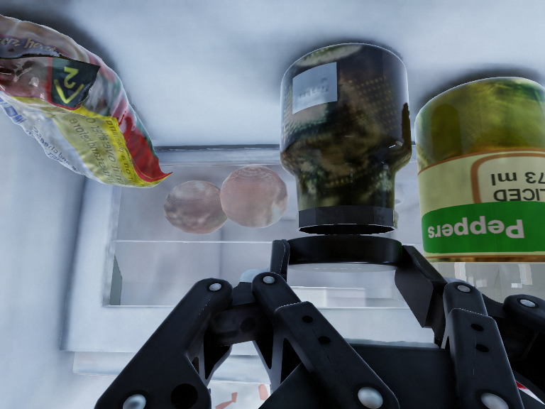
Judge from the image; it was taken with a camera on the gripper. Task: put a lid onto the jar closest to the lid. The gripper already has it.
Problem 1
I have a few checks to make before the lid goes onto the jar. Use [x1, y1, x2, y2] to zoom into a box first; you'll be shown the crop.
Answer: [250, 130, 450, 330]
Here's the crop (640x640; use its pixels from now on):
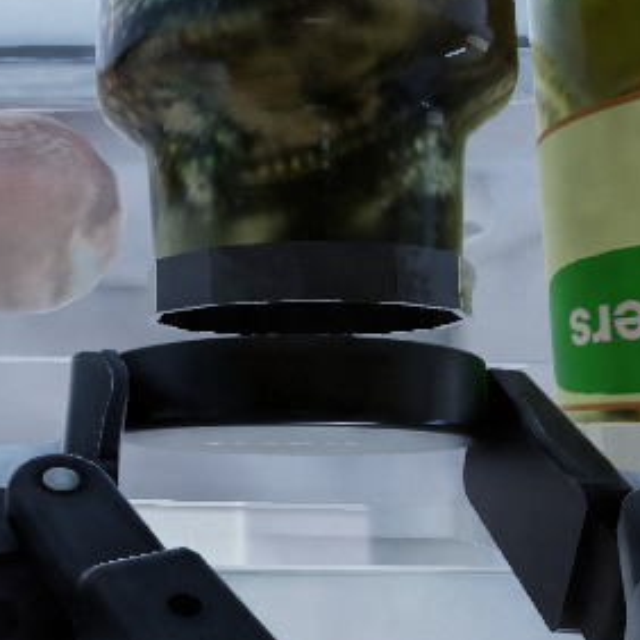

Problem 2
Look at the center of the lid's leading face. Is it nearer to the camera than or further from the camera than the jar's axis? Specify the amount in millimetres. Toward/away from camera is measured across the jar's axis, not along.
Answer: Can't tell exactly from this view: probably between 16.0 mm nearer and 2.0 mm nearer. A closer look or another angle would help.

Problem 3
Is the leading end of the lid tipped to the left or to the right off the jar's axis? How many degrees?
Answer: left, 0.4 degrees

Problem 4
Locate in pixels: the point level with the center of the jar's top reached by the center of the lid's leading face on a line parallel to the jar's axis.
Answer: (286, 317)

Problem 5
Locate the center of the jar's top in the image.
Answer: (304, 321)

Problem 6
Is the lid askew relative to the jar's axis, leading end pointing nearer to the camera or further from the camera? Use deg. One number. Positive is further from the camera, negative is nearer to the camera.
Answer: 4.4

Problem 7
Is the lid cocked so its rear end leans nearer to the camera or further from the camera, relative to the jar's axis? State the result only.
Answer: nearer

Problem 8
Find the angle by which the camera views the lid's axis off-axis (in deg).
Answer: 81.4 degrees

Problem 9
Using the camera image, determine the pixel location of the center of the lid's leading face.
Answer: (287, 366)

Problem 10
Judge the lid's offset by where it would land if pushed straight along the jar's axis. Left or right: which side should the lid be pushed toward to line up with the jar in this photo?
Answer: right

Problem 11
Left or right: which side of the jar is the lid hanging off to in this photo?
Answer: left

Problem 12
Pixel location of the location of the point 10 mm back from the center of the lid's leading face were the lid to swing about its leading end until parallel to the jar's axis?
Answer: (289, 430)

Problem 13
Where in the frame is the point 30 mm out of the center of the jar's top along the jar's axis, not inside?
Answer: (309, 507)

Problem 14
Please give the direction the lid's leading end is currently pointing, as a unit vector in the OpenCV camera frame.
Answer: [0.03, -0.96, 0.27]

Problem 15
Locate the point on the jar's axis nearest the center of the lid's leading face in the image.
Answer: (305, 369)
